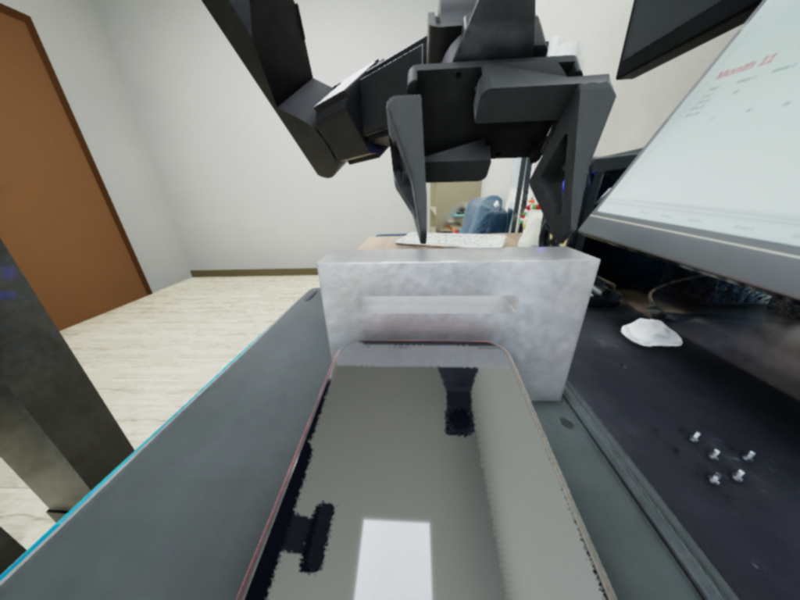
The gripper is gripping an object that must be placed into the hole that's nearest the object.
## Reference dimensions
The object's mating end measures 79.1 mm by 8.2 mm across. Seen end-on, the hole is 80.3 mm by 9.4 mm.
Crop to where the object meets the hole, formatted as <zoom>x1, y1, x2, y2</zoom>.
<zoom>200, 220, 580, 600</zoom>
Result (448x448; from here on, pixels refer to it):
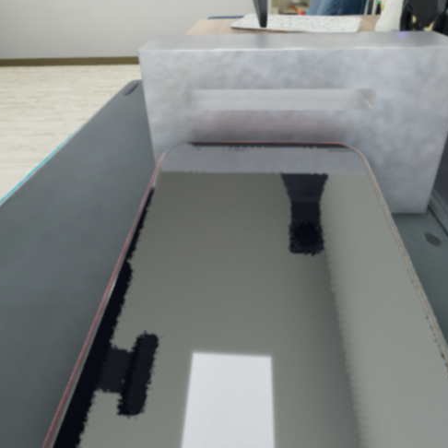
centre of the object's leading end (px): [260, 146]
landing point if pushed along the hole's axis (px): [260, 135]
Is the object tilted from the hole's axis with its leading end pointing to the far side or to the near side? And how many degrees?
near side, 7.6°
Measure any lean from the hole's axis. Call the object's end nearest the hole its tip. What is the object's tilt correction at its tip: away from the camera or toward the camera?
The tip needs 7.6° away from the camera.
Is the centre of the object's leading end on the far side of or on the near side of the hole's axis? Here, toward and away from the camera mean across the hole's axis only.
far side
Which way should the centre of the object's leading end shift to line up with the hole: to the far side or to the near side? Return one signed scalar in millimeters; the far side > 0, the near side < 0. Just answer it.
-16.0
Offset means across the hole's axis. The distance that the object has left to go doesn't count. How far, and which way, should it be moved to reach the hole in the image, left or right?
9.0 mm right
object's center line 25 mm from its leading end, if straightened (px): [262, 187]
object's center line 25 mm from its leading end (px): [263, 194]
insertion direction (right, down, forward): [0.05, -0.40, 0.92]
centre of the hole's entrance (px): [277, 99]
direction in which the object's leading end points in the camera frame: [0.04, -0.51, 0.86]
